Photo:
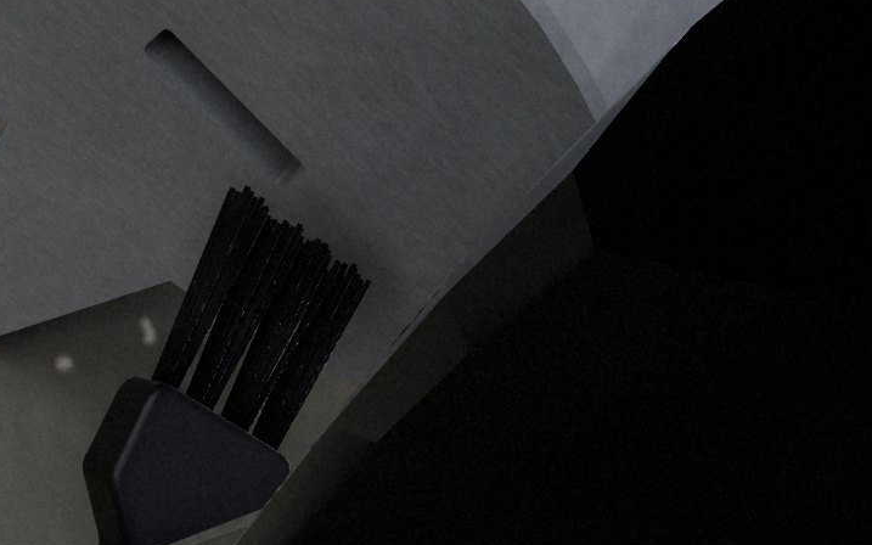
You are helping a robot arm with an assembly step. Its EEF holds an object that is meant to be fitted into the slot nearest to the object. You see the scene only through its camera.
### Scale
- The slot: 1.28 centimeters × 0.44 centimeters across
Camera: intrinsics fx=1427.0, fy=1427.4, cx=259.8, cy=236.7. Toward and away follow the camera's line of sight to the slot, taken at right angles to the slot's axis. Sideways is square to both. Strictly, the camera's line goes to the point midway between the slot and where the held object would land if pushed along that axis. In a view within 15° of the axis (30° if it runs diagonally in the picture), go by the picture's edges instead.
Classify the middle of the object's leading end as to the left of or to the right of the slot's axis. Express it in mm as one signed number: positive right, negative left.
8.6

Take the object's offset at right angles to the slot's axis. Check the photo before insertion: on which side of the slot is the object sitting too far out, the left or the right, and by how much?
The right, 8.6 mm

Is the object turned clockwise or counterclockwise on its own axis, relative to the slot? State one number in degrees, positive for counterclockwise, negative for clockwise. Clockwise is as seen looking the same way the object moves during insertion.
-20

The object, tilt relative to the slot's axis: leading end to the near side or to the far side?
Near side

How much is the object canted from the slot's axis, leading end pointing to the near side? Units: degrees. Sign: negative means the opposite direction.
11

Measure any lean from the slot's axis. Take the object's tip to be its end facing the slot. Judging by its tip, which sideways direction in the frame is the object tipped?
Left
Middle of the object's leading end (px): (305, 227)
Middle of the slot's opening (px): (225, 109)
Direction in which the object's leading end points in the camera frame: [0.42, -0.87, 0.25]
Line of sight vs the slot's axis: 61°
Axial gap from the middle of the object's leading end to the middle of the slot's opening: 4.3 mm
